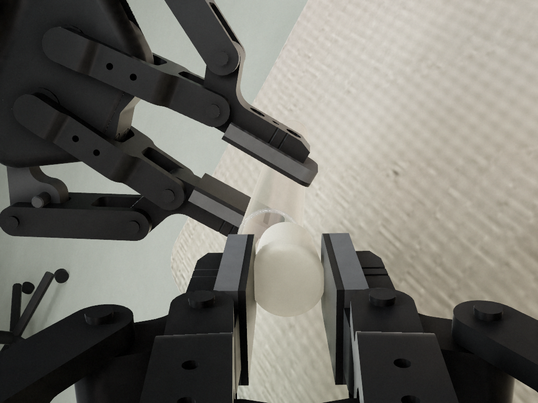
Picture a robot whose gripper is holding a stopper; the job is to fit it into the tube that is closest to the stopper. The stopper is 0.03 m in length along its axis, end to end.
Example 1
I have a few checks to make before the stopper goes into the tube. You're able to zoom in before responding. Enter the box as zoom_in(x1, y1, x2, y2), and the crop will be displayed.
zoom_in(210, 170, 380, 340)
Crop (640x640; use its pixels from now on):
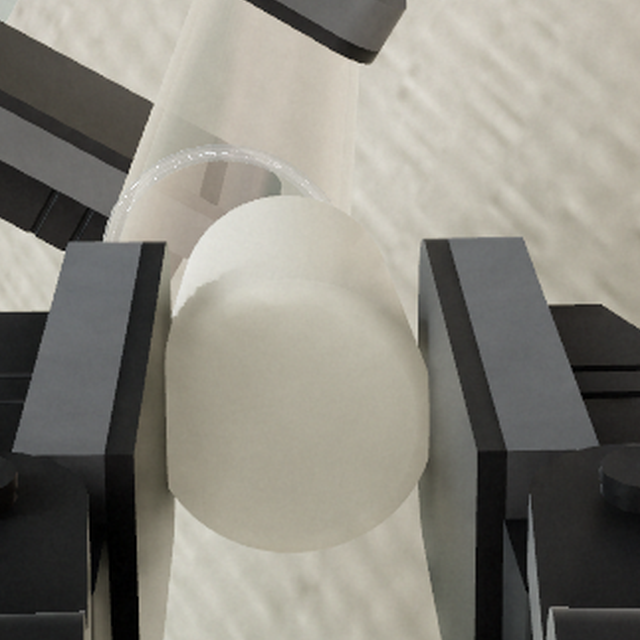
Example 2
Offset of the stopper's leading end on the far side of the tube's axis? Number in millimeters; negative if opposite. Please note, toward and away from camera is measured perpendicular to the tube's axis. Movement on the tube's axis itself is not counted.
-1.2
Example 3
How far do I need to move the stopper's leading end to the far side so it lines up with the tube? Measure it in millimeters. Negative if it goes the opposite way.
1.2
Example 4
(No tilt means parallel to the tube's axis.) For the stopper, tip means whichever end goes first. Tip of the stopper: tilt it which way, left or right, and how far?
3° to the right
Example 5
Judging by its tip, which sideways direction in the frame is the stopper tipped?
Left
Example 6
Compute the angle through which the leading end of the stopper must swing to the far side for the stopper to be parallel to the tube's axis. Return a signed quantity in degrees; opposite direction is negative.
-3
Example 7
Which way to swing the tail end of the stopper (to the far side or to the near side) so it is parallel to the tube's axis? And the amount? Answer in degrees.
far side, 3°
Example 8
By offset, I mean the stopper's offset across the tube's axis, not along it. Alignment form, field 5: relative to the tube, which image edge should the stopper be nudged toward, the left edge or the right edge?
Left edge
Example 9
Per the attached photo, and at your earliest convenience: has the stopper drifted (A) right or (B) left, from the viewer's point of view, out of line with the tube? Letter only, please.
A
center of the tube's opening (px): (224, 265)
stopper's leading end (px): (286, 292)
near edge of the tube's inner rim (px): (242, 163)
